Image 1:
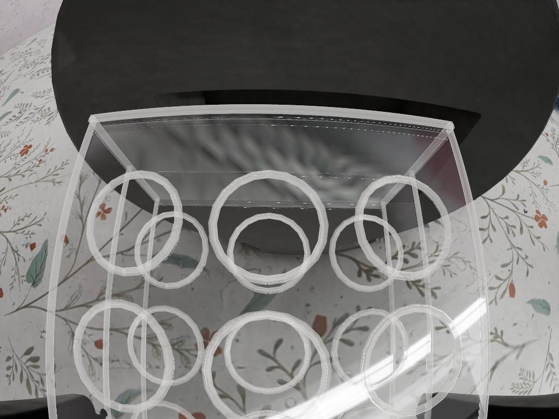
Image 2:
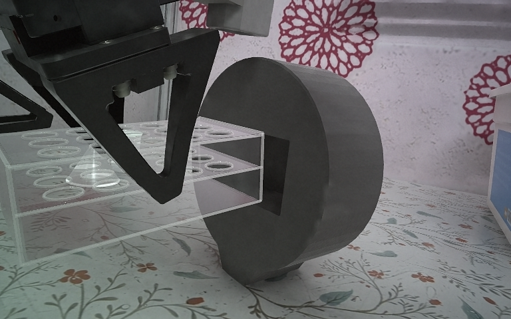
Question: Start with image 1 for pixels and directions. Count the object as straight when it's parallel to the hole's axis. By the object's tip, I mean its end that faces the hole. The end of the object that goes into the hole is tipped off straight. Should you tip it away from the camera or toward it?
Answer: away

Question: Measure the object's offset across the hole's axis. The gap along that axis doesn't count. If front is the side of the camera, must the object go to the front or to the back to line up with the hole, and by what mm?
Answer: To the back, 5.2 mm.

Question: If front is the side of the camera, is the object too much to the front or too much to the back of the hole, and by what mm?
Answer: Too much to the front, 5.2 mm.

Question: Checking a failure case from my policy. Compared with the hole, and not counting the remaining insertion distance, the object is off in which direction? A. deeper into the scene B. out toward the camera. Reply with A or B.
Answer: B

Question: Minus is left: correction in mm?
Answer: 12.9 mm

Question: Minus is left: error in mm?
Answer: -12.9 mm
